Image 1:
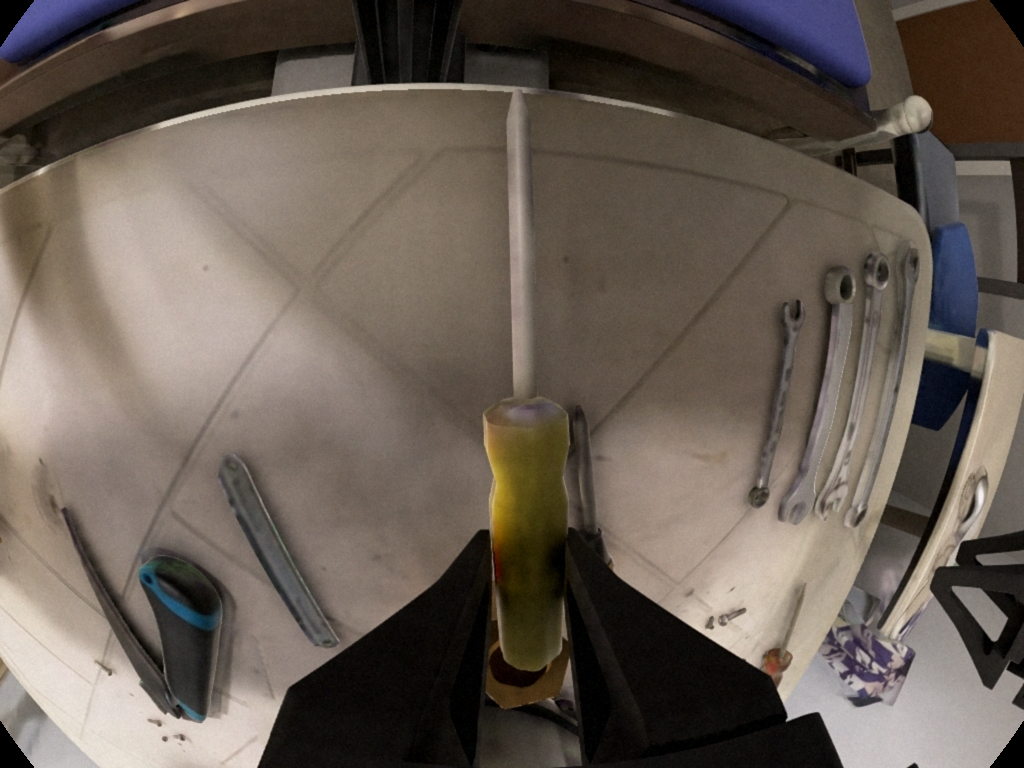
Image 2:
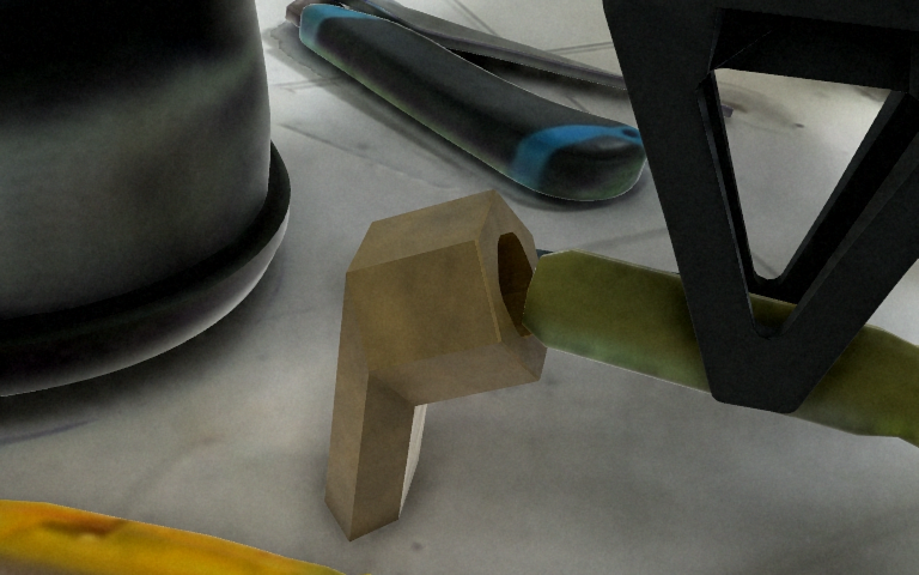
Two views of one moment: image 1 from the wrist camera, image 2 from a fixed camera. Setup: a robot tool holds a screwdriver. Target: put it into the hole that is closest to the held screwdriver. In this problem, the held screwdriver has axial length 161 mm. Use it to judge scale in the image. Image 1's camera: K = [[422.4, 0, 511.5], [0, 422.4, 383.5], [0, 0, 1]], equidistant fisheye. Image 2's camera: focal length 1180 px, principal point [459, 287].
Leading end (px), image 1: [531, 657]
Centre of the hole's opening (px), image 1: [519, 659]
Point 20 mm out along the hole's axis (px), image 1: [522, 651]
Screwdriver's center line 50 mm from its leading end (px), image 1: [530, 542]
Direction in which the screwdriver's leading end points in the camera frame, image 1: [0.03, 0.97, 0.26]
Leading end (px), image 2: [528, 287]
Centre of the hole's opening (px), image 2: [518, 284]
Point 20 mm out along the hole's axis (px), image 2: [617, 260]
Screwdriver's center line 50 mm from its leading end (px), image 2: [793, 361]
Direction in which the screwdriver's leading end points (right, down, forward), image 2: [-0.95, -0.27, 0.15]
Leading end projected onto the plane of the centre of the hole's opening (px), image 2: [513, 291]
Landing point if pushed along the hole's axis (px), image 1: [530, 658]
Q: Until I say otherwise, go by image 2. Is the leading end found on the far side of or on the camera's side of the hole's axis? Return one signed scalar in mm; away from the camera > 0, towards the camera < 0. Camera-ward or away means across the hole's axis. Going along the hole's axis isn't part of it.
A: -3.5
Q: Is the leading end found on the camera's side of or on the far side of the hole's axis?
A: Camera's side
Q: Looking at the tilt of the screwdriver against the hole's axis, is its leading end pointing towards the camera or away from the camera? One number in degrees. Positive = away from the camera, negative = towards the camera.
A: -12
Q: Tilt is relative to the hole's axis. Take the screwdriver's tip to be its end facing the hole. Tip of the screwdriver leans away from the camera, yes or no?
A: No
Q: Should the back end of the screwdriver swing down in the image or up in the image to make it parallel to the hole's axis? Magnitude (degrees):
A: Up, 29°
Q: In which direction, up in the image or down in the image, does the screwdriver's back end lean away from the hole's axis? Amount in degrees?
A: Down, 29°
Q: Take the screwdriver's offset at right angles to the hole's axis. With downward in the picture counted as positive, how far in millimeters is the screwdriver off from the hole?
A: +1.1 mm
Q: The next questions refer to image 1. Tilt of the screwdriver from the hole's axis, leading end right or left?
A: Right
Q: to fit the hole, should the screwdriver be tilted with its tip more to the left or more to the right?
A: left
